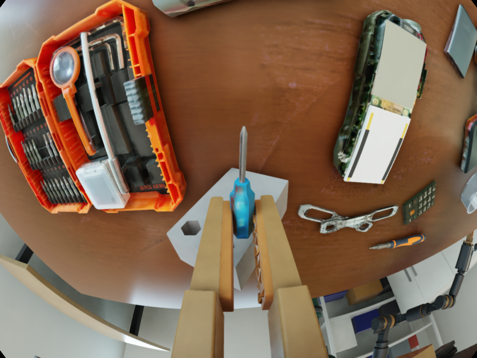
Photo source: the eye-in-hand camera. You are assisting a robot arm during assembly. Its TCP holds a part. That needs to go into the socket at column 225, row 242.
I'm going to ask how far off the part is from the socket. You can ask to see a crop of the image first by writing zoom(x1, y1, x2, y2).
zoom(150, 140, 310, 300)
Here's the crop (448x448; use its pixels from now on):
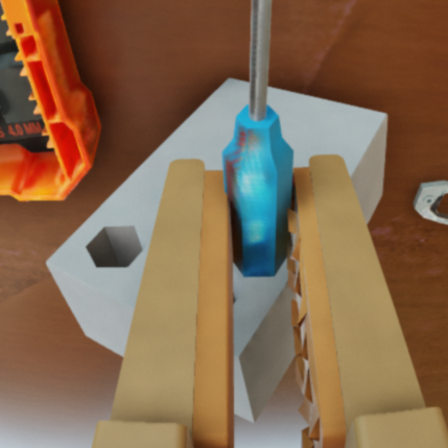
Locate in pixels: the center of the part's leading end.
(258, 259)
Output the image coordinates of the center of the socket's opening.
(210, 287)
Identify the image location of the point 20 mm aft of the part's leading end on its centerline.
(257, 150)
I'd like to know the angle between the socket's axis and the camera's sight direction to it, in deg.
37.7
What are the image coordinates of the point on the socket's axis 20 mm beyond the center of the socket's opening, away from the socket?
(190, 205)
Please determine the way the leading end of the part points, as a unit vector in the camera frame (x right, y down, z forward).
[0.02, 0.78, 0.63]
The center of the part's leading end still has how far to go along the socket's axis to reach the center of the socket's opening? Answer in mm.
18 mm
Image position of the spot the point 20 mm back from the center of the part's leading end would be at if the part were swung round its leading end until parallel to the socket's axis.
(243, 143)
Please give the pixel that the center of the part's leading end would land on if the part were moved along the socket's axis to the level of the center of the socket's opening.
(268, 331)
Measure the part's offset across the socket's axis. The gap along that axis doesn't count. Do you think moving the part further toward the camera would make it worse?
Yes
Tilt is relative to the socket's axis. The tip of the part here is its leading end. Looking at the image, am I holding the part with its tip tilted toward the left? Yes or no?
Yes
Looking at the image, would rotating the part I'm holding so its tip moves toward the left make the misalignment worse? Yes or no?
Yes
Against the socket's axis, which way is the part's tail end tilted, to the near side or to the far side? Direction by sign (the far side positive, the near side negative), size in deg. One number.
-4.2
